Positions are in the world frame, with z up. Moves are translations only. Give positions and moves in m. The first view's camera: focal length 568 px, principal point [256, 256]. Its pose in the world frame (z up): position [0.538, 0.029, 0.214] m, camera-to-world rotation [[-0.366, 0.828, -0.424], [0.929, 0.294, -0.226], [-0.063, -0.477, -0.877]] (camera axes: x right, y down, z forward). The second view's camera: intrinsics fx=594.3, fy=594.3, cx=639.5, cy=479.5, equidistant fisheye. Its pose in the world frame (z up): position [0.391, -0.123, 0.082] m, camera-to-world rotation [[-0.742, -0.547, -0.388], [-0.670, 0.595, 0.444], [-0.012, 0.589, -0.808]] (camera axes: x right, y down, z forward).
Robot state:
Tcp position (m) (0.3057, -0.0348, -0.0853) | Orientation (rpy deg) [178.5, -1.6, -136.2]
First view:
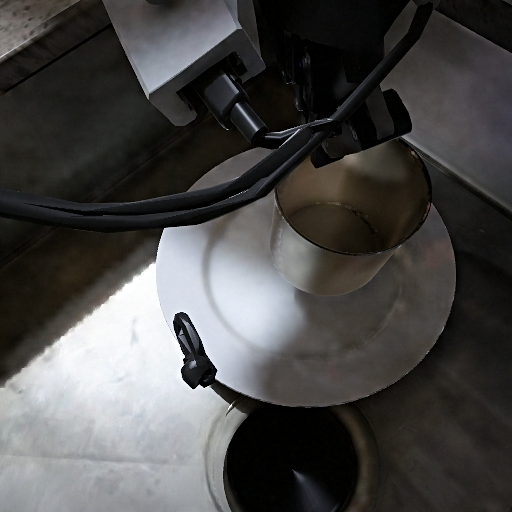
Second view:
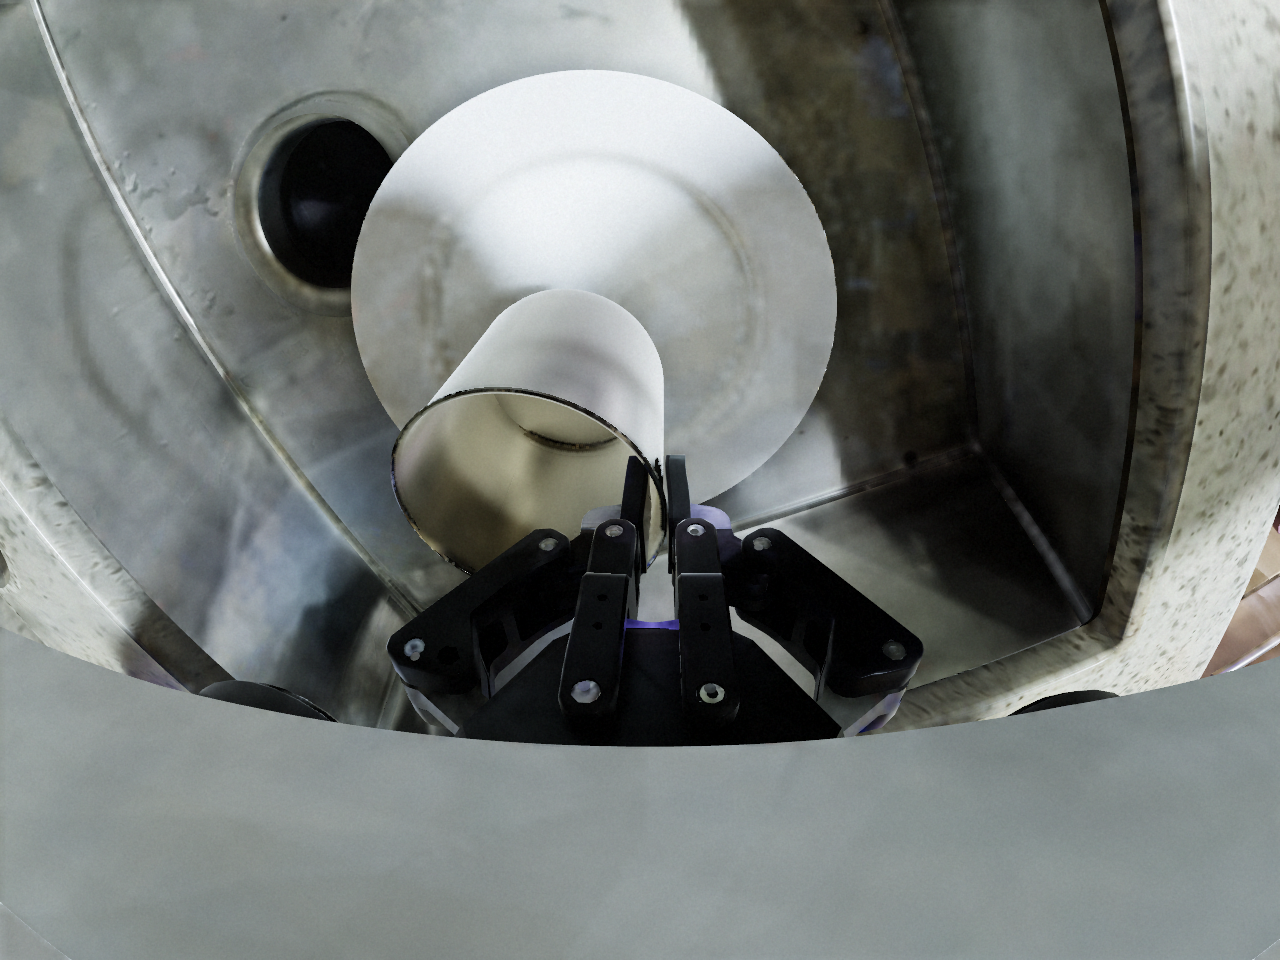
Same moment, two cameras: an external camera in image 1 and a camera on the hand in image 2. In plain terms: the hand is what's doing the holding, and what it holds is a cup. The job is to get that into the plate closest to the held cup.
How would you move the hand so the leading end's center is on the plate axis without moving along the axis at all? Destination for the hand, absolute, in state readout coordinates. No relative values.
(0.3118, -0.0469, -0.0853)

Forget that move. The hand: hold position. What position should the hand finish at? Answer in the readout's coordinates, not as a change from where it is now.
(0.3057, -0.0348, -0.0853)
